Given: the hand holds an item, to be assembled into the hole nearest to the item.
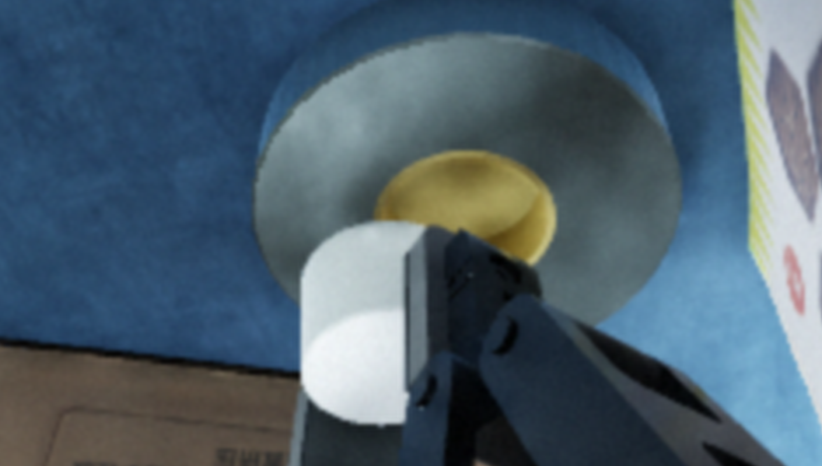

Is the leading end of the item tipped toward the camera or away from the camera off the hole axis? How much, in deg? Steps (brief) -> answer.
If it were straight, the item would be seen about 44° from end-on
It's seen about 47° from end-on
Its back end leans 47 - 44 = 3° away from the camera, so its leading end points toward the camera
Answer: toward, 3 degrees
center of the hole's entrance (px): (464, 224)
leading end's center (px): (381, 277)
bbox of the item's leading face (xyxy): [301, 218, 460, 329]
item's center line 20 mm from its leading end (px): (392, 357)
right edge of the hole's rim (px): (548, 223)
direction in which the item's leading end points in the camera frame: [-0.11, -0.71, 0.69]
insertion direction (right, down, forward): [0.02, -0.68, 0.73]
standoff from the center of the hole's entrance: 15.1 mm
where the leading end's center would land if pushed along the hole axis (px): (383, 226)
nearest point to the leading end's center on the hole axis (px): (466, 275)
